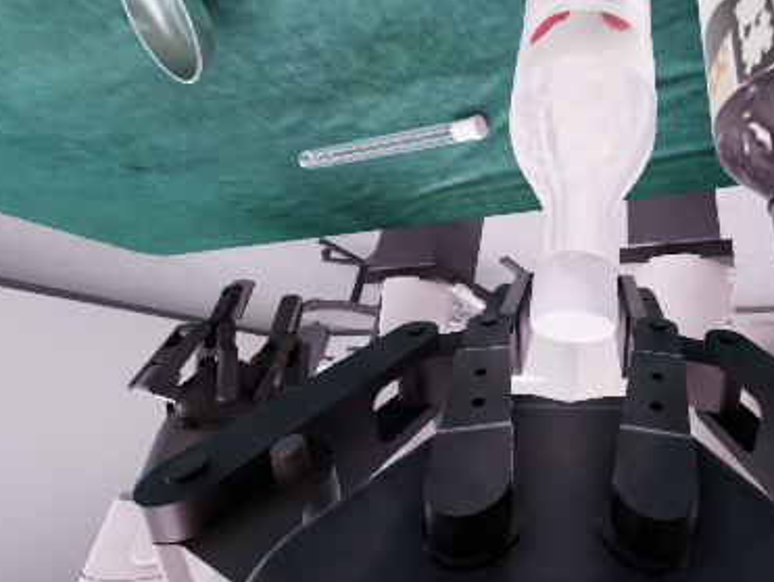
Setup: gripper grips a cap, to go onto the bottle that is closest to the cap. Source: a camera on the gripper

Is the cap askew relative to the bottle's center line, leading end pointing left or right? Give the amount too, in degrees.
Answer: 0°
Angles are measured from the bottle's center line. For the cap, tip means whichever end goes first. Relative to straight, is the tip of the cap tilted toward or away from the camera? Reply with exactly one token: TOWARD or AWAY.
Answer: AWAY
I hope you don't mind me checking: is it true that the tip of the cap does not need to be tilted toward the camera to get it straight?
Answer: No
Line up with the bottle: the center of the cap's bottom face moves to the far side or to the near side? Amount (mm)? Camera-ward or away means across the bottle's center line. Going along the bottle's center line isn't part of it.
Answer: Can't tell exactly from this view: somewhere between 2 mm to the near side and 8 mm to the far side. A closer look or another angle would help.
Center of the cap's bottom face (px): [575, 273]
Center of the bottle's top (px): [577, 261]
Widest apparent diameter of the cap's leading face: 90 px
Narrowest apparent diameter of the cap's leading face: 44 px
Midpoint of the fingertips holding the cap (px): [574, 302]
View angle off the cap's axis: 61°
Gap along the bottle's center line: 5 mm
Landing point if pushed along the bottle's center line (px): [576, 261]
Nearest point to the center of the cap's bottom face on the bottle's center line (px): [576, 274]
